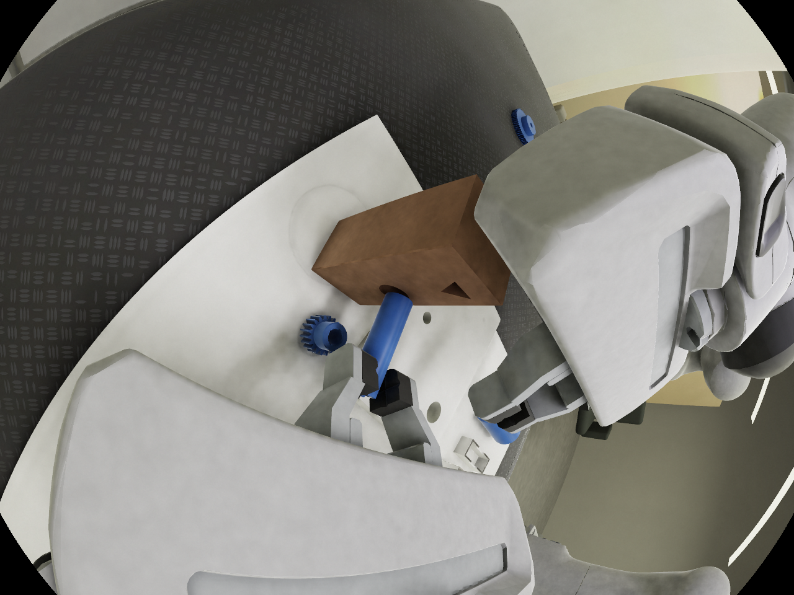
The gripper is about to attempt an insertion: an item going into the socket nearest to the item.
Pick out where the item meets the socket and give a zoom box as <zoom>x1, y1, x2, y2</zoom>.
<zoom>340, 250, 450, 360</zoom>
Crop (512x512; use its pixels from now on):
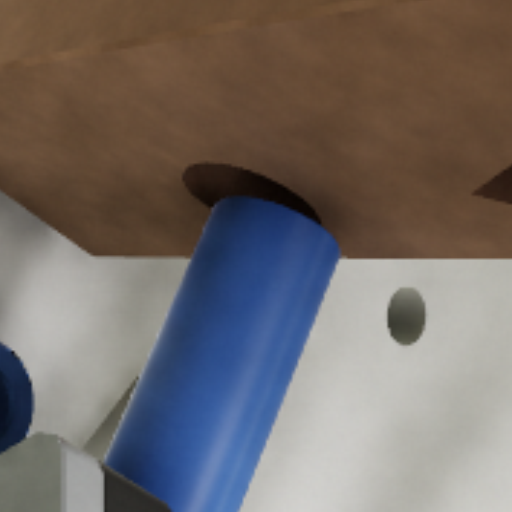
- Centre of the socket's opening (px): (251, 202)

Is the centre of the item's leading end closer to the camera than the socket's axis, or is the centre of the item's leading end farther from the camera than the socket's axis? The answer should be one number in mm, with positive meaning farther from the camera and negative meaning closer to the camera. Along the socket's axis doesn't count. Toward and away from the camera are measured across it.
-1.1
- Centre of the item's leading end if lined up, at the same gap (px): (245, 216)
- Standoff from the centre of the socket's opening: 1.8 mm
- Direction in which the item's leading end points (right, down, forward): [0.36, -0.86, 0.37]
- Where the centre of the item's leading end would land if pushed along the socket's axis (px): (284, 212)
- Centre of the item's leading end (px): (278, 226)
